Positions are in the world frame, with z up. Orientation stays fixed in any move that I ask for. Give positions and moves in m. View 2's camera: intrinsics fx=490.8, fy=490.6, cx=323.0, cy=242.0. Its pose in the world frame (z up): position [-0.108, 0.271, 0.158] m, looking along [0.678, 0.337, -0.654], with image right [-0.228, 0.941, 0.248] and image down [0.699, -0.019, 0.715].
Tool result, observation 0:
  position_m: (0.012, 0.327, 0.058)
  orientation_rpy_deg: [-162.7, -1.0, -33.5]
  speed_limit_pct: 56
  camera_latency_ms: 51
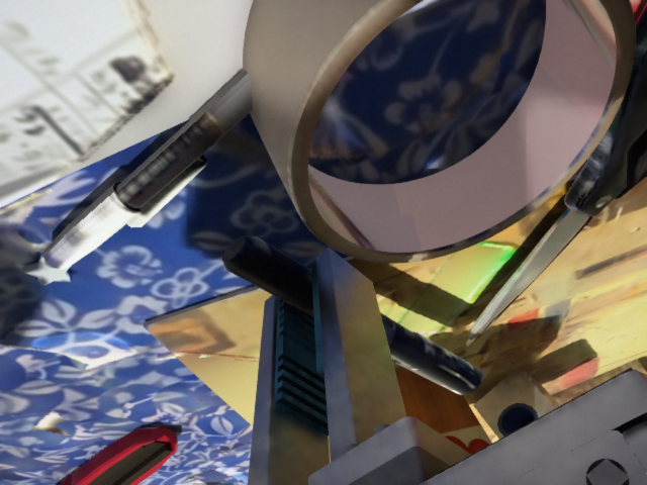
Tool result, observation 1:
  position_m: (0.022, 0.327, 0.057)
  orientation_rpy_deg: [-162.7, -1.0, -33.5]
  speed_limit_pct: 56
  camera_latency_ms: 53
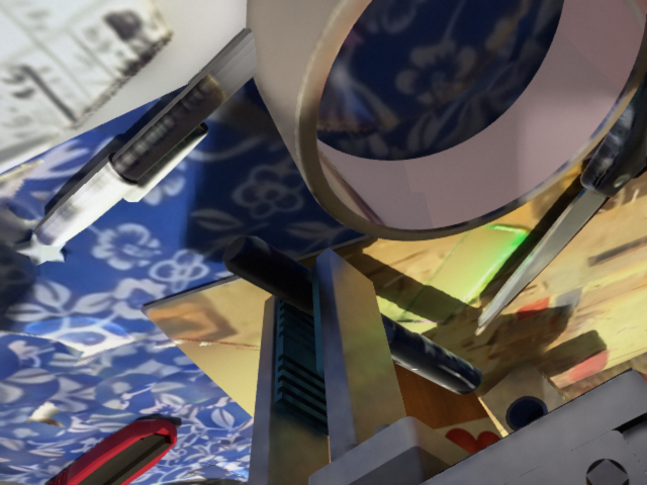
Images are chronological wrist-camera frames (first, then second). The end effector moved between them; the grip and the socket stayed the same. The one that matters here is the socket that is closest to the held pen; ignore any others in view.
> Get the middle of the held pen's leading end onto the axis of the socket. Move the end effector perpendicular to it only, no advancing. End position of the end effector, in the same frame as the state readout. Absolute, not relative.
(0.021, 0.328, 0.059)
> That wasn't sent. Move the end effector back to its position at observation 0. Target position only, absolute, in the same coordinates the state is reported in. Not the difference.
(0.012, 0.327, 0.058)
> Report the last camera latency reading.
53 ms
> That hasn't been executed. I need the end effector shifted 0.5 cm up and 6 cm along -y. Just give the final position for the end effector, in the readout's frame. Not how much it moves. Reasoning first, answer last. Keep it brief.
Now at (0.022, 0.327, 0.057)
Move by (0.000, -0.060, 0.005)
x: 0.022 + 0.000 = 0.022
y: 0.327 - 0.060 = 0.267
z: 0.057 + 0.005 = 0.062
=> (0.022, 0.267, 0.062)
